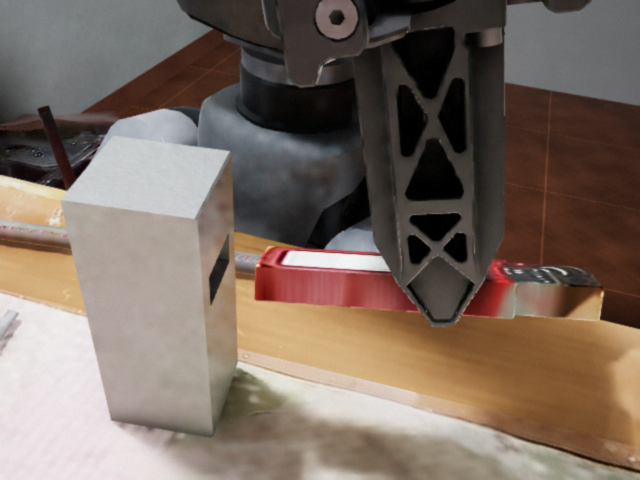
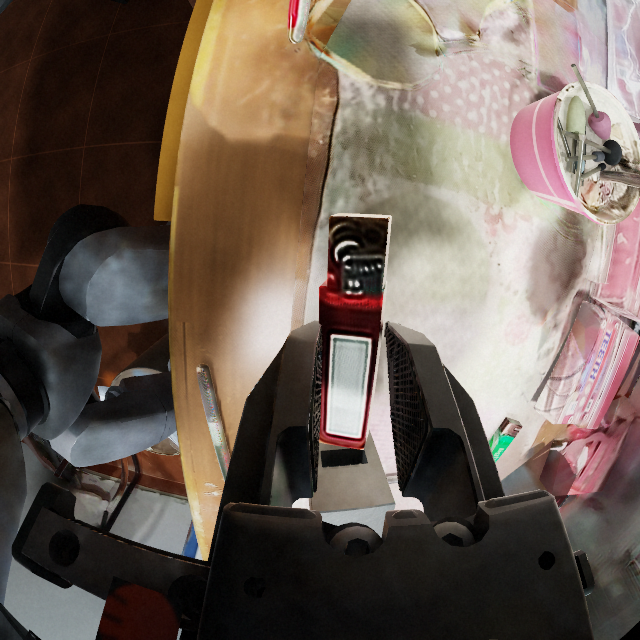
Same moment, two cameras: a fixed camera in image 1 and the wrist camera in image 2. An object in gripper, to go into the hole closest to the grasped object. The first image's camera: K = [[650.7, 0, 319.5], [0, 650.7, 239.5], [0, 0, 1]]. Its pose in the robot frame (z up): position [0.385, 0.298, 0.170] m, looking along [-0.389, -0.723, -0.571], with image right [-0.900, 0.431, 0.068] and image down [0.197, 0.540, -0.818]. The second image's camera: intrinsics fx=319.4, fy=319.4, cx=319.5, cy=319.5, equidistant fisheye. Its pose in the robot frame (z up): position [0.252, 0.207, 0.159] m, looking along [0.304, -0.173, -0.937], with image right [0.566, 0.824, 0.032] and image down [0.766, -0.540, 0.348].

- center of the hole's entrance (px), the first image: (219, 268)
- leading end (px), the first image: (258, 272)
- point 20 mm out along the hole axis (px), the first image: (291, 279)
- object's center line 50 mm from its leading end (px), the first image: (443, 284)
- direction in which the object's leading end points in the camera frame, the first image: [-0.99, -0.06, 0.14]
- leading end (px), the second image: (343, 439)
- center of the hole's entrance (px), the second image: (343, 457)
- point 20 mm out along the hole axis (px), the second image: (345, 421)
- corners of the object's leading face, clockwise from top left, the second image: (324, 427), (368, 435), (363, 452), (317, 443)
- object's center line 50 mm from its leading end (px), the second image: (349, 332)
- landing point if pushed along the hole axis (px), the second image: (342, 458)
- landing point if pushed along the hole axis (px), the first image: (220, 266)

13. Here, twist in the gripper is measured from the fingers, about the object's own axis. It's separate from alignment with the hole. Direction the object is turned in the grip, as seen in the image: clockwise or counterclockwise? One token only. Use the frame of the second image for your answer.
clockwise

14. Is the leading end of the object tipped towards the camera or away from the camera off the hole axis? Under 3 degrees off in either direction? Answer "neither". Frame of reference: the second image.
away

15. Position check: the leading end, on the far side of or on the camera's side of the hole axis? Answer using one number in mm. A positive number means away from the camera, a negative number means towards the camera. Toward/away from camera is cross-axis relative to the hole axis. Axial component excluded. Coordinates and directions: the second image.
-0.5

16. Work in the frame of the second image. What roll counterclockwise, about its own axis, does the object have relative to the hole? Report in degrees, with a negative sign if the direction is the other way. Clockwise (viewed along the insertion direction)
-23

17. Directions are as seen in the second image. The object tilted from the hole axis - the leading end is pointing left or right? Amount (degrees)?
left, 1 degree

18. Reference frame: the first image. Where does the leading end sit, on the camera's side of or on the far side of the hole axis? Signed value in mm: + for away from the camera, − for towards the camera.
+0.2
